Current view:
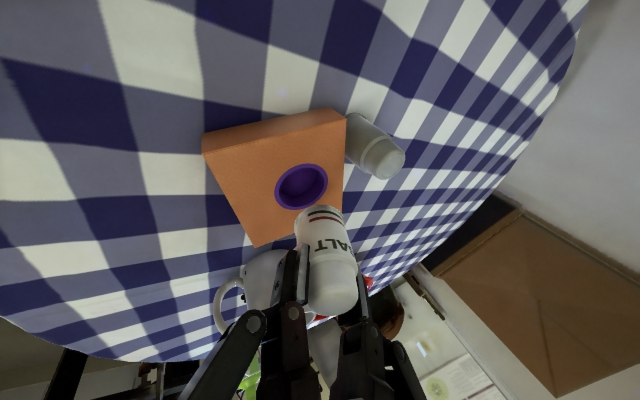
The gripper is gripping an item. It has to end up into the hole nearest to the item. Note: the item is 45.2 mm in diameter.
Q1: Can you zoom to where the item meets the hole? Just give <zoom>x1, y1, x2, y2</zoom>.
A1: <zoom>240, 120, 430, 310</zoom>
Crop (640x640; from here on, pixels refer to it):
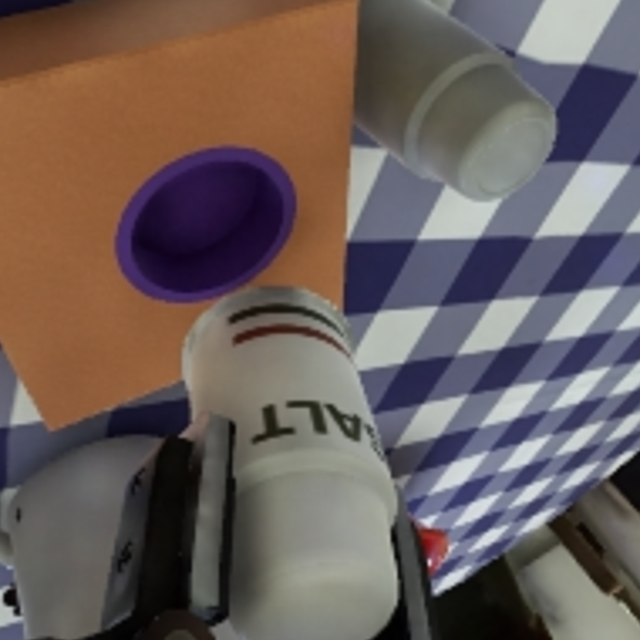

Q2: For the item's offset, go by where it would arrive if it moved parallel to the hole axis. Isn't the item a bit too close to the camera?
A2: No

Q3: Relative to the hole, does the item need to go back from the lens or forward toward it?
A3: Forward toward the lens, 13.4 mm.

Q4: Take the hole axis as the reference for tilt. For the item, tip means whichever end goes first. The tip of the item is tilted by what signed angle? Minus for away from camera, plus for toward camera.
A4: -18°

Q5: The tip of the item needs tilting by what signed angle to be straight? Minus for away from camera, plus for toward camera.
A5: +18°

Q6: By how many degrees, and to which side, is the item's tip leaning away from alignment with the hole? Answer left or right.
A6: 12 degrees, right

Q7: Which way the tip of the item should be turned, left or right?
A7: It should be turned to the left.
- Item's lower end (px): (268, 355)
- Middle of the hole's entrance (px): (210, 231)
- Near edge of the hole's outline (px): (177, 174)
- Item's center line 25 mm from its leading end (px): (281, 423)
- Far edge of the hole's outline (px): (237, 278)
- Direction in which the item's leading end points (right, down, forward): [-0.12, -0.51, 0.85]
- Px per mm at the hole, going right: 3.5
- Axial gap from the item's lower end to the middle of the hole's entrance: 37.8 mm
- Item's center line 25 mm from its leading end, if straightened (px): (312, 431)
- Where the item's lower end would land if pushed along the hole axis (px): (216, 265)
